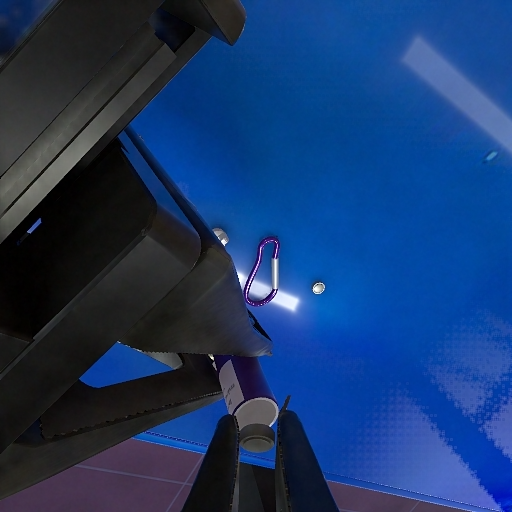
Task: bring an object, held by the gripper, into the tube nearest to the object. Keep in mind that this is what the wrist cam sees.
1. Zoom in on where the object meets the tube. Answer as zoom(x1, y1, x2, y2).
zoom(190, 360, 290, 460)
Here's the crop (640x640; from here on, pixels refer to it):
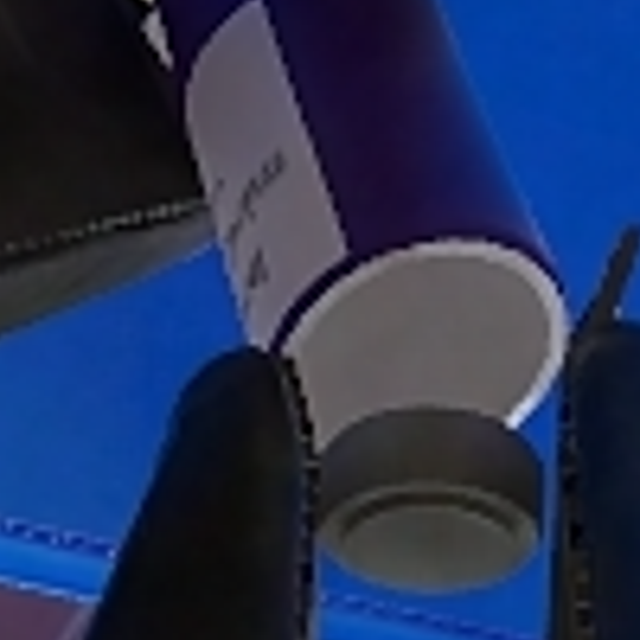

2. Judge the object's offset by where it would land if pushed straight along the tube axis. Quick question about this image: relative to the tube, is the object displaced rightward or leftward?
It's displaced leftward.

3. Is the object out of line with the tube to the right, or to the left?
left

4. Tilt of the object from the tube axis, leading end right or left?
right

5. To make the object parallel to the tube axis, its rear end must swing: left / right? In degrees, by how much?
right, 18°

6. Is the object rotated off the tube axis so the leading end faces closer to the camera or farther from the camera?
closer

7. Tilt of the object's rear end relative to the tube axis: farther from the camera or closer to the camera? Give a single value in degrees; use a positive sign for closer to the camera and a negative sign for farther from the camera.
-10

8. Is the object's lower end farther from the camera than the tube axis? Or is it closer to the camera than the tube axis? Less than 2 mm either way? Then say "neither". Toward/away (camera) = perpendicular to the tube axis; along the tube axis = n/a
neither

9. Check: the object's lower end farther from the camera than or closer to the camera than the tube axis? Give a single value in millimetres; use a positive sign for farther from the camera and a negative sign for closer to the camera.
0
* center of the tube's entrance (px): [422, 359]
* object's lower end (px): [430, 462]
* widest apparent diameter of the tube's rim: 269 px
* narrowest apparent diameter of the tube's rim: 191 px
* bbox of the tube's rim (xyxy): [292, 254, 549, 461]
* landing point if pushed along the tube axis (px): [400, 368]
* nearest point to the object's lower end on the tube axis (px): [453, 452]
